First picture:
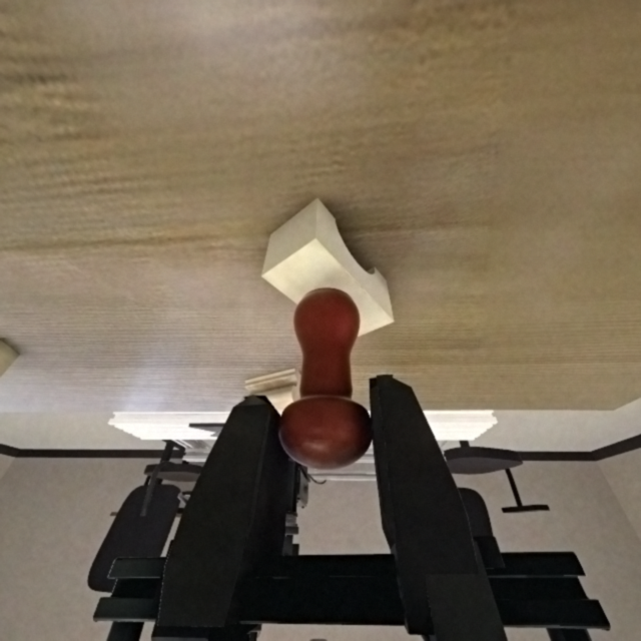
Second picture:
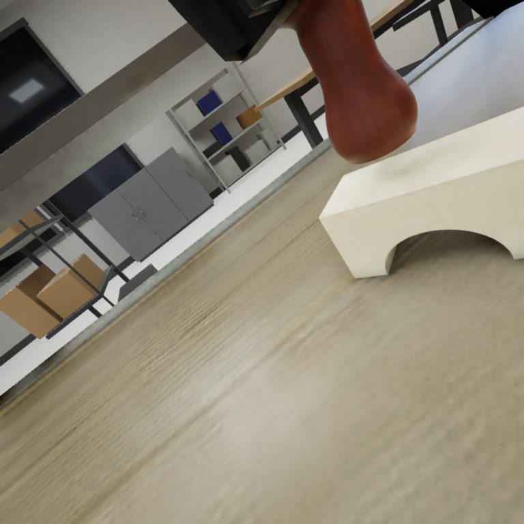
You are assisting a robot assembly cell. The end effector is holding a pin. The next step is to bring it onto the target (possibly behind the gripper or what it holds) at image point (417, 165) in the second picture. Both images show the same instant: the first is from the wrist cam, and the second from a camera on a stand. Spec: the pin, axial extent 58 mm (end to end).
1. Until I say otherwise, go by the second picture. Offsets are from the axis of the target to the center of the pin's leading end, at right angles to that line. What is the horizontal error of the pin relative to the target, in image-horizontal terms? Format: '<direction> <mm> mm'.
left 7.1 mm
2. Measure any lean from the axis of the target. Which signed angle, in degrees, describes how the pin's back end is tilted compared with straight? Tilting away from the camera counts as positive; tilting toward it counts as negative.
-3°
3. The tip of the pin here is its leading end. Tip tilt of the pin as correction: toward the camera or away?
As correction, the tip should be tilted 3° toward the camera.
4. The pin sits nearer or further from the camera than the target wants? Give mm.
Further, 5.2 mm.
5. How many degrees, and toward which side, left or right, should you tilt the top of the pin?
2 degrees, left
